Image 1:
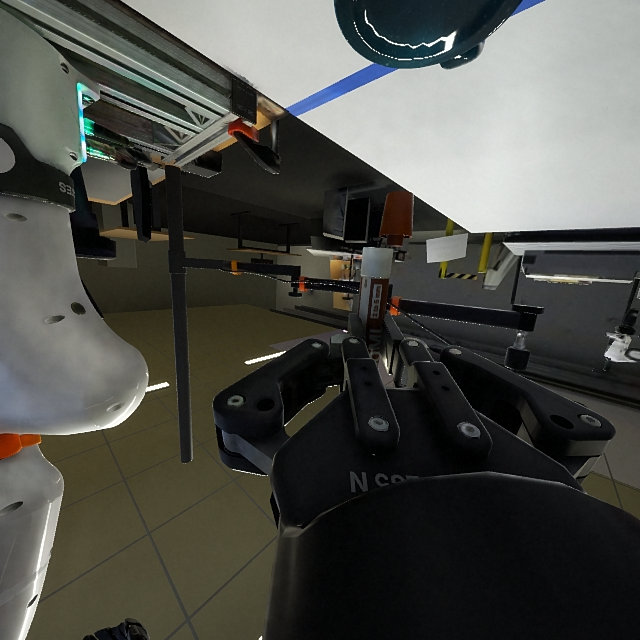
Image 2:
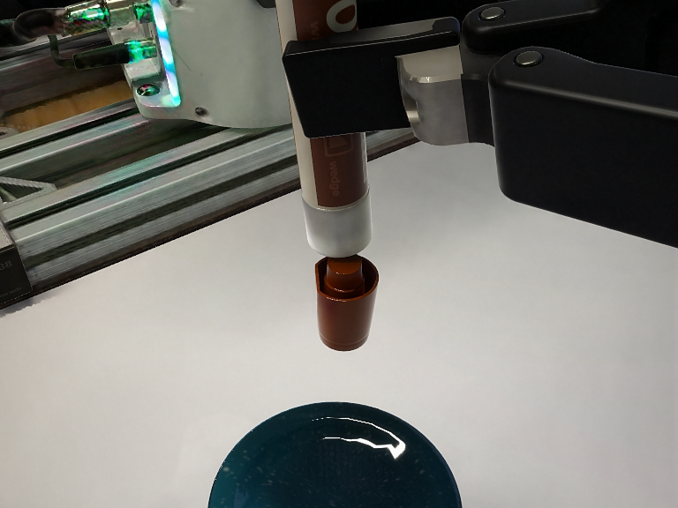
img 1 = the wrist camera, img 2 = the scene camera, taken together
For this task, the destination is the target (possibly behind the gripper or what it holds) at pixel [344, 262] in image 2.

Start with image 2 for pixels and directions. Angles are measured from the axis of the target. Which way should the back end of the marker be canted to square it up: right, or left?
It should be canted right.
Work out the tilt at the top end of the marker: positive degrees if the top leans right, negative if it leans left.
-5°
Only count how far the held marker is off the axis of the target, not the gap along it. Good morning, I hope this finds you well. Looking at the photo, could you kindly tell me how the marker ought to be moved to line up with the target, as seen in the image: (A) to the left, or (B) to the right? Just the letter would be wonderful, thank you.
B
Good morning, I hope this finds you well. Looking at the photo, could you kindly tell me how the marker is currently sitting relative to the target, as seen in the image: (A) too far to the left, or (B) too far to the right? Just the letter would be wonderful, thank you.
A
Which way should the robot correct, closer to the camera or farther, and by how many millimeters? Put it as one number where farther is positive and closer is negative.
-9.0 mm
